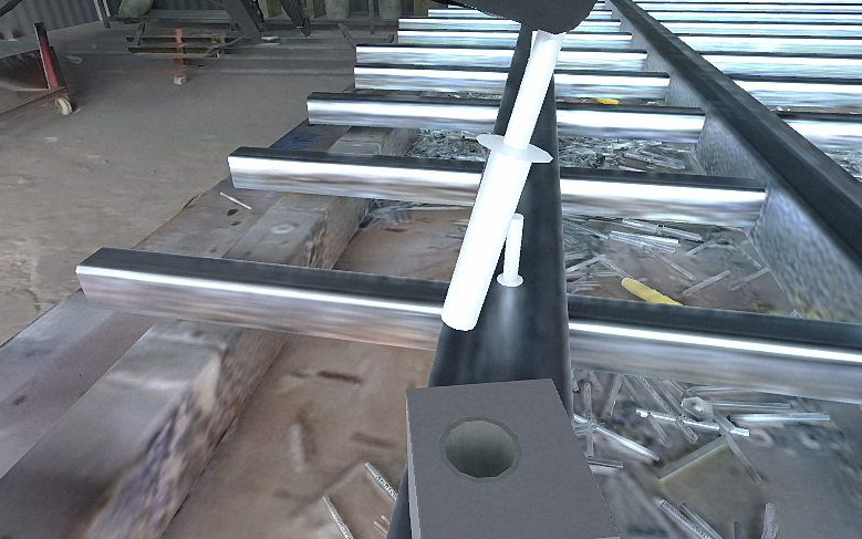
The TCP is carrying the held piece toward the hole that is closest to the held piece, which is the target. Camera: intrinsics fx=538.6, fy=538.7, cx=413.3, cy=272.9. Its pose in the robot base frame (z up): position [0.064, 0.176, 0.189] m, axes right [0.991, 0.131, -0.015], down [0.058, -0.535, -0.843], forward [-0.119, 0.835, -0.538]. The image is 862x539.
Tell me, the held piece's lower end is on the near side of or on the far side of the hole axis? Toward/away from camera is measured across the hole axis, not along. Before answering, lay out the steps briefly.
Leading end at [458, 319], hole at [479, 447]
Gap along the axis ≈ 24.2 mm
Pushed straight in, it lands at [453, 440]
Its miss has a component of 4.6 px to the far side
Scale that way ≈ 5.08 px/mm
Offset = 4.6 / 5.08 = 0.9 mm
So: Far side
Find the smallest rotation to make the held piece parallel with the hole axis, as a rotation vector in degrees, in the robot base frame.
[5, -13, 0]
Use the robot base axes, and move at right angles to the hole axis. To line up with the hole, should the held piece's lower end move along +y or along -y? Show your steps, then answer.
Move right ≈ 4.1 mm, along [1.00, 0.00, 0.00]
Move to the far side ≈ -0.9 mm, along [0.00, 1.00, 0.00]
y: 4.1 × 0.0 + -0.9 × 1.0 = -0.9 mm
So: -y
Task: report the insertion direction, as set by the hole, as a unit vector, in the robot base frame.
[0.00, 0.00, -1.00]
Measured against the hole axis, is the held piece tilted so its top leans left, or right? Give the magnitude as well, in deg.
Right, 13°
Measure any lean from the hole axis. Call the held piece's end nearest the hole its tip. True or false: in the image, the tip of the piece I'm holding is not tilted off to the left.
False
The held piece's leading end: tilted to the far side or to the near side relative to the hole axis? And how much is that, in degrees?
Near side, 5°
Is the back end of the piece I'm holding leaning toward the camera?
No.
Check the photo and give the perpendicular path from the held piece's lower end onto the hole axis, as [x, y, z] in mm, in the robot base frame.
[4.1, -0.9, 0.0]
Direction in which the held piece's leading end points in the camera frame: [-0.22, 0.85, 0.48]
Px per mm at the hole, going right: 6.4
